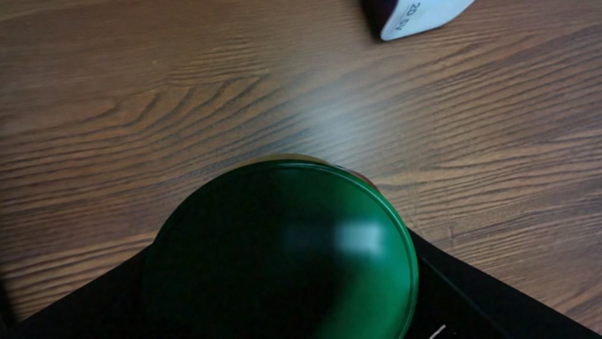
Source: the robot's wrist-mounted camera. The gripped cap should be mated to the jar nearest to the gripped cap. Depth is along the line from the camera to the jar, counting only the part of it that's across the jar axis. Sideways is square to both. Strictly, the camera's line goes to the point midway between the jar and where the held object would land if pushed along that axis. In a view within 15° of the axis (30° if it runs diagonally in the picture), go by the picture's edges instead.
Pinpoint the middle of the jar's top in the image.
[335, 223]

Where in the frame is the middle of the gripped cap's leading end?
[287, 250]

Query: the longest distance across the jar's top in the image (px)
115

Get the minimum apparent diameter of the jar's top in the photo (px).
110

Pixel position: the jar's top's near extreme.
[305, 174]

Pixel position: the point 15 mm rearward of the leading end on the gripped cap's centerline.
[288, 281]

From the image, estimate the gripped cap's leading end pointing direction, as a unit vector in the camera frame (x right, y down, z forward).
[-0.09, -0.12, 0.99]

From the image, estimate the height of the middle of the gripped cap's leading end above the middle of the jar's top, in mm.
32.4

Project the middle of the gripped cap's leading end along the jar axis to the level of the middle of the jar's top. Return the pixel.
[285, 226]

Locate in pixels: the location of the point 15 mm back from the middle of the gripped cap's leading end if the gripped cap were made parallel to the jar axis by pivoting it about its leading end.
[288, 272]

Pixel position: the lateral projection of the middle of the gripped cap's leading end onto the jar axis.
[360, 245]

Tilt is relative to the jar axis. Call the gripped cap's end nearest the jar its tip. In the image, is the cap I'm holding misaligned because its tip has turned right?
Yes

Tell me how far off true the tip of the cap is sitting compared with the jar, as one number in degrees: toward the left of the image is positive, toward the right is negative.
-5°

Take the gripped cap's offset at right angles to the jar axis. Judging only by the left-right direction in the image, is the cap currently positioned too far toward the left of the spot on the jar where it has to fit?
Yes

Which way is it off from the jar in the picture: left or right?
Left

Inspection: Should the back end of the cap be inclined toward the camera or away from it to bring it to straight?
The back end should be inclined 8° toward the camera.
